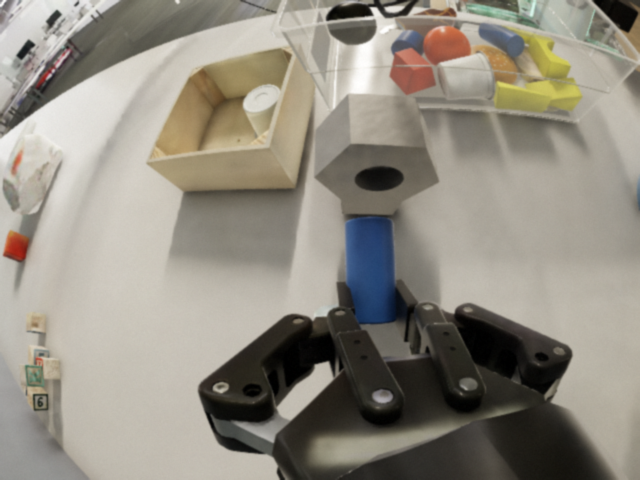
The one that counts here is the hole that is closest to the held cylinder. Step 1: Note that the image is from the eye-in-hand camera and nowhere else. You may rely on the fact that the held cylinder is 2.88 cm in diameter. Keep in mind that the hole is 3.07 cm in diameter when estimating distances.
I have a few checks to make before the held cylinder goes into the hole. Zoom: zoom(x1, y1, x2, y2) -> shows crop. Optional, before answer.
zoom(240, 150, 470, 380)
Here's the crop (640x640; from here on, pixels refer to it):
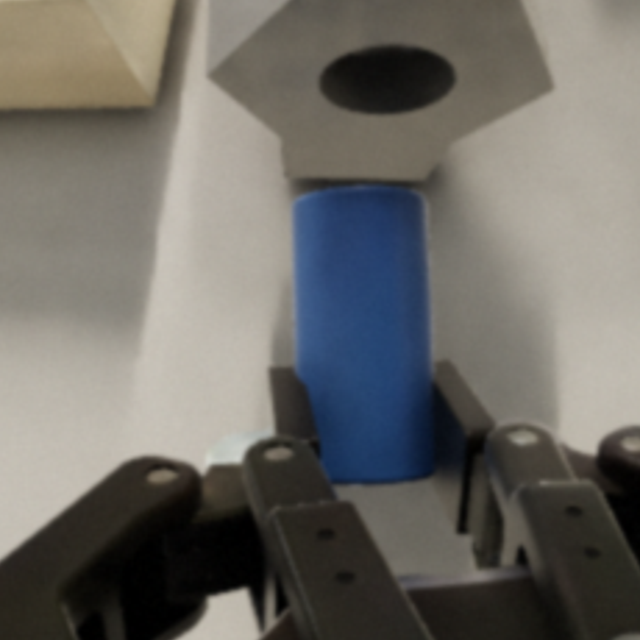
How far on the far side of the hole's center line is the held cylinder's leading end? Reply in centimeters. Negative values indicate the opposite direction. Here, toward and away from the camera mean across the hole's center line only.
+0.2
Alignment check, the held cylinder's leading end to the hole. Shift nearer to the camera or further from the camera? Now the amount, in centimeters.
nearer, 0.2 cm
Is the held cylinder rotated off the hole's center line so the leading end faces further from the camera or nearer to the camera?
nearer
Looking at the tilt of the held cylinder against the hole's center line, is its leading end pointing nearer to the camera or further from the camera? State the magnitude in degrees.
nearer, 9°
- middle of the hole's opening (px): [387, 82]
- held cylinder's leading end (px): [358, 200]
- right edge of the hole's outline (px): [455, 79]
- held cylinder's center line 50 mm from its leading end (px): [365, 440]
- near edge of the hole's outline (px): [386, 45]
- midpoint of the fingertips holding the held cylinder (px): [356, 407]
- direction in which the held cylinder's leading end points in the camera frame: [-0.01, -0.99, 0.16]
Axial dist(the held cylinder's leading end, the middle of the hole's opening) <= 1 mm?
no
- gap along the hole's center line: 2.7 cm
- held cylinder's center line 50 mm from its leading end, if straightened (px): [364, 440]
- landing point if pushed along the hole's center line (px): [353, 87]
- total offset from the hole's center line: 0.8 cm
